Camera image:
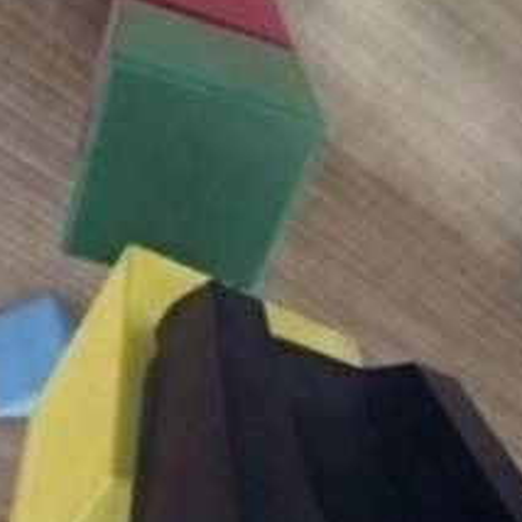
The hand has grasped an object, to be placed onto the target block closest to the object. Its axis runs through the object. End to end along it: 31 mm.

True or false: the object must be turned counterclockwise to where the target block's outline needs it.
True
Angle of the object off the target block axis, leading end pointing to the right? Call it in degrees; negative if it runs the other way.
0
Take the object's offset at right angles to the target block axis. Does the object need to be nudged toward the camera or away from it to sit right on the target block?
Toward it
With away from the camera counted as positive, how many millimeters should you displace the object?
-12 mm
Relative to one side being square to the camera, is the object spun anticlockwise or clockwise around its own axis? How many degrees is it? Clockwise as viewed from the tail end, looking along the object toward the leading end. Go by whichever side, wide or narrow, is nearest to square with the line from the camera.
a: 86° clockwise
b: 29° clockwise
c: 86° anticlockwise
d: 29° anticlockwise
b
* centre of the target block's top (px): (186, 194)
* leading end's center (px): (186, 375)
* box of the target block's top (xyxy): [57, 52, 332, 307]
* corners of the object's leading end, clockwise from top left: (128, 238), (357, 337), (229, 477), (29, 410)
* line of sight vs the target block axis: 27°
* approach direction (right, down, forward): [-0.01, -0.63, 0.78]
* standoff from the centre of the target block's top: 24 mm
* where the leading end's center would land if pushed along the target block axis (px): (184, 268)
